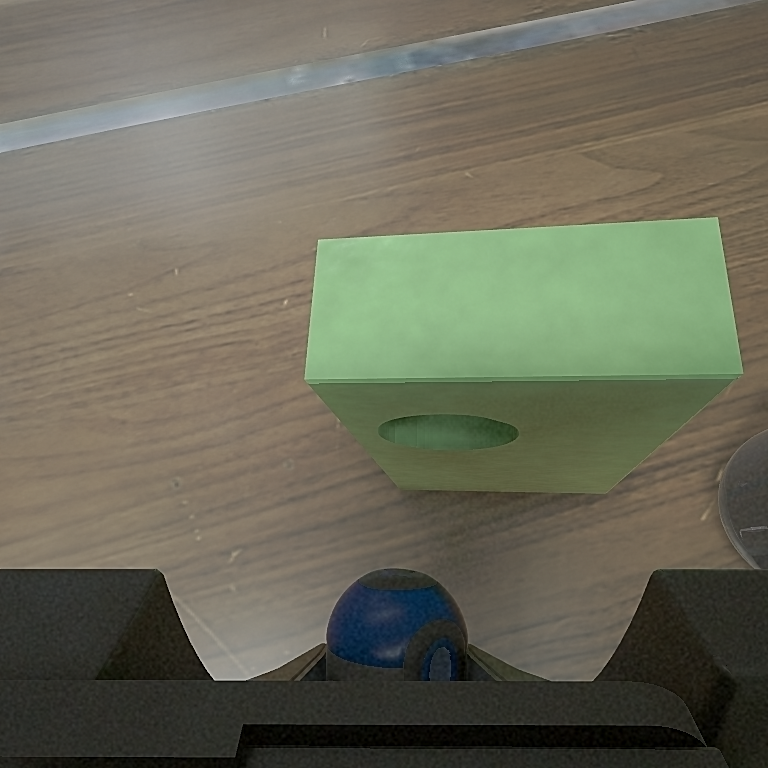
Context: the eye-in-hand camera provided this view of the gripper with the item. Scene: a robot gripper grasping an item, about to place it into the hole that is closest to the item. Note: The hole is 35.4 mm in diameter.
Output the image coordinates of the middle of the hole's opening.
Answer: x=447, y=434
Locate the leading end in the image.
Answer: x=398, y=572
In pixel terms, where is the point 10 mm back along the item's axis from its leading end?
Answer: x=397, y=614
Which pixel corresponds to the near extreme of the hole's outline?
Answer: x=450, y=414
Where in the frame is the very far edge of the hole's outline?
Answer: x=444, y=450
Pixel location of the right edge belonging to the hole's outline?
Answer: x=519, y=436
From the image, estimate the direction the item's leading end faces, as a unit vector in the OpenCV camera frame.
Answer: [0.03, -1.00, 0.09]
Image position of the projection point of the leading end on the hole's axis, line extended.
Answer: x=445, y=574
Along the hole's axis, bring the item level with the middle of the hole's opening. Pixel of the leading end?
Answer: x=403, y=436
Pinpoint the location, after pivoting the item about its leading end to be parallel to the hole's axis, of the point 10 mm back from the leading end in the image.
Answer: x=396, y=616
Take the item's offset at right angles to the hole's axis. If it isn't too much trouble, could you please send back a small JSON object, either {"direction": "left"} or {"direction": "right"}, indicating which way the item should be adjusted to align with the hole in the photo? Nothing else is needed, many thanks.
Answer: {"direction": "right"}
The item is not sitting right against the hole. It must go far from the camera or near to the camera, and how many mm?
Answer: Near to the camera, by 3.6 mm.
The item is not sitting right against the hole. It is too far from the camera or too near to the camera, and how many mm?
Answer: Too far from the camera, by 3.6 mm.
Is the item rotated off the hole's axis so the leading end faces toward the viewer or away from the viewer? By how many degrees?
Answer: Toward, 14°
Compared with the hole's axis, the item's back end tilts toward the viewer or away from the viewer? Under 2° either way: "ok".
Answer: Away
